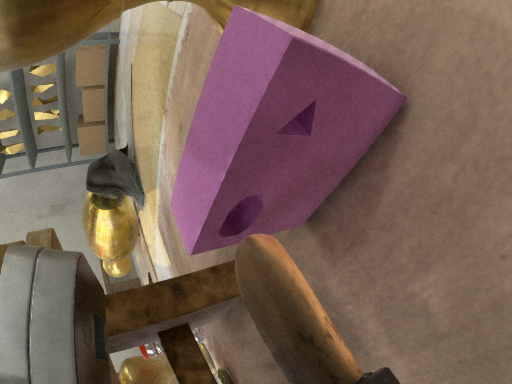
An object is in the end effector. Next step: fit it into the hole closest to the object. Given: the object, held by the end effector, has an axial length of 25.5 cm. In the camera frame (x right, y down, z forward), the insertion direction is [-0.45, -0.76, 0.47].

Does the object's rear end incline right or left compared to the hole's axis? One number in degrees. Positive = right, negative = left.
1
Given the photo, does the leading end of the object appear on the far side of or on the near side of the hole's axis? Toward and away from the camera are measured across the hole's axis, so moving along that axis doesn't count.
Far side
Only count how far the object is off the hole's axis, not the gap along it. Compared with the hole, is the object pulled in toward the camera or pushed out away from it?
Pushed out
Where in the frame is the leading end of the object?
(246, 238)
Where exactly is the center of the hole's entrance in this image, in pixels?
(242, 217)
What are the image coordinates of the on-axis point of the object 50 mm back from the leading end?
(303, 338)
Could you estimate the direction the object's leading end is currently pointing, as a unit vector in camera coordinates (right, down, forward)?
[-0.46, -0.75, 0.47]
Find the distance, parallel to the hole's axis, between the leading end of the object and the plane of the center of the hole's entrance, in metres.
0.0091 m
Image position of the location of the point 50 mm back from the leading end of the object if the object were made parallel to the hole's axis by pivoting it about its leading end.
(302, 339)
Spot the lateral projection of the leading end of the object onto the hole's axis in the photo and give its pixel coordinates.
(251, 234)
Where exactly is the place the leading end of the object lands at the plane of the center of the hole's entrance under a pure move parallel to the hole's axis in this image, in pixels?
(237, 222)
